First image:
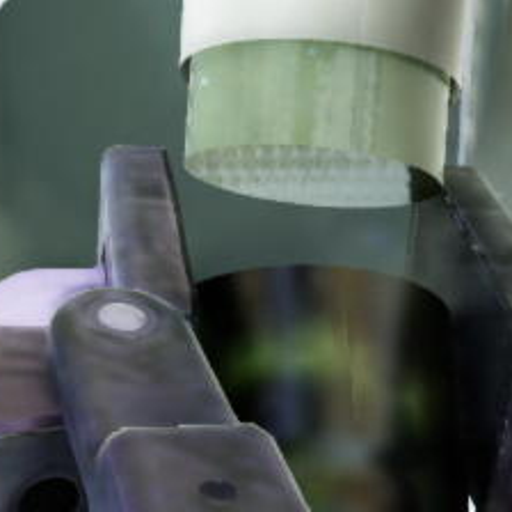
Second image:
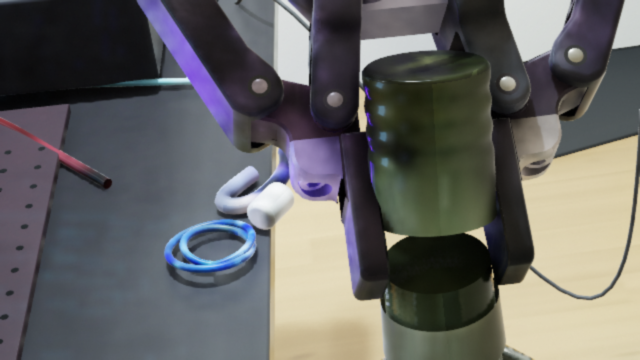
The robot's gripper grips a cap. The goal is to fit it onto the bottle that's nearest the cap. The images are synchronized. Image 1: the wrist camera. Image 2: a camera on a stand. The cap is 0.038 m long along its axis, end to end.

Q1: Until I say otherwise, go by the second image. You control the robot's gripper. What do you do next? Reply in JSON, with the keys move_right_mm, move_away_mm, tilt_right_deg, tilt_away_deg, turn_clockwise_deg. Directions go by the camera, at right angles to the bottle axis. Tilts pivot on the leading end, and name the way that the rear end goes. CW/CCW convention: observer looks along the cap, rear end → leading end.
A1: {"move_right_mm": -0.7, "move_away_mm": 2.1, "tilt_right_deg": -2, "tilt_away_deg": -15, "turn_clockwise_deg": 0}
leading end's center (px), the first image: [301, 325]
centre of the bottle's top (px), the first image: [310, 177]
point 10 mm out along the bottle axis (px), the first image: [304, 271]
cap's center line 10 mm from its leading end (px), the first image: [306, 420]
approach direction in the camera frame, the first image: [0.13, -0.93, 0.35]
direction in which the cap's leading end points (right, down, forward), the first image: [0.05, -0.81, 0.58]
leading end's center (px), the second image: [434, 215]
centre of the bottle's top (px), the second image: [436, 261]
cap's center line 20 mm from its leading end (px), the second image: [429, 136]
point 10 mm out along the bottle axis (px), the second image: [432, 228]
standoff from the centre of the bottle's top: 15.2 mm
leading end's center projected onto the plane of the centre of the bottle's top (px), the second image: [439, 265]
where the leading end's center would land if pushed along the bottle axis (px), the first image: [310, 182]

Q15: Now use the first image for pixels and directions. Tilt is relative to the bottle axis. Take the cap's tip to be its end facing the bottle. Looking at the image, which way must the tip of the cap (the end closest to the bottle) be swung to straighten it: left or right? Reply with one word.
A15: right

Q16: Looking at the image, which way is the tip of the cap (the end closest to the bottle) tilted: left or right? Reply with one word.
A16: left

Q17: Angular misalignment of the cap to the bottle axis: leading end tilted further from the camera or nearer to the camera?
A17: further

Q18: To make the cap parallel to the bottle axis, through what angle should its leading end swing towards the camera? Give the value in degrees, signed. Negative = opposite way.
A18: 14
